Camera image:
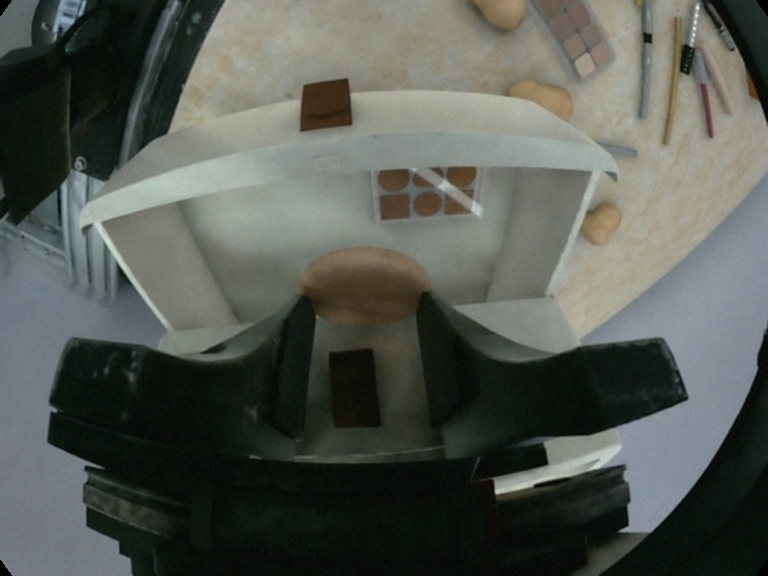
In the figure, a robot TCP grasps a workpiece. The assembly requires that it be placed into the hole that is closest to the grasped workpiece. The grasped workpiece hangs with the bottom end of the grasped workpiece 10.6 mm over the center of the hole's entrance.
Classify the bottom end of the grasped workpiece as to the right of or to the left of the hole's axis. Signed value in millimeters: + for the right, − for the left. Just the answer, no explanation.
10
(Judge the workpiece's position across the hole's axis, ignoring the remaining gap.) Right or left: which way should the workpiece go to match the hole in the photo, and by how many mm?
Left, 10 mm
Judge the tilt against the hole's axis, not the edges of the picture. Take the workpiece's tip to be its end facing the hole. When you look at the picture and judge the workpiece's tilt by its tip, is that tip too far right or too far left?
The tip is too far right.
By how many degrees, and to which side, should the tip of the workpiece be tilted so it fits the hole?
2° to the left
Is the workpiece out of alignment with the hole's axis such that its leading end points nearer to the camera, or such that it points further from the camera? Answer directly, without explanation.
Nearer
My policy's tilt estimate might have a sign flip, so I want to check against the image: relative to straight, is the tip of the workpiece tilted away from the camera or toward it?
The tip is tilted toward the camera.
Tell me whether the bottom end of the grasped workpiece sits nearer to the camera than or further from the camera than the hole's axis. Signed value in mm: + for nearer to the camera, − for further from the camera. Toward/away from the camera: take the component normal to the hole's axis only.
-7
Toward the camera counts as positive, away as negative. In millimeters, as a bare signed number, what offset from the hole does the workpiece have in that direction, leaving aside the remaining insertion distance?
-7
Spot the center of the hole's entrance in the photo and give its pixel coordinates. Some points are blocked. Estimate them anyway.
(342, 258)
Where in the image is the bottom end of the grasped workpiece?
(365, 283)
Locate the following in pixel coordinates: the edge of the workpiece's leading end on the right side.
(427, 283)
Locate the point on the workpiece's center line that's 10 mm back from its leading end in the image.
(365, 303)
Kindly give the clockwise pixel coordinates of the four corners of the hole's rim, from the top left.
(100, 221), (593, 171), (544, 295), (172, 329)
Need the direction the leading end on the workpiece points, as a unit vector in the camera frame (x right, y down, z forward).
[-0.04, -0.86, 0.51]
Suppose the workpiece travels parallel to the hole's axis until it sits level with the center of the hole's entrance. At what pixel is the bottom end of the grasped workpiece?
(364, 267)
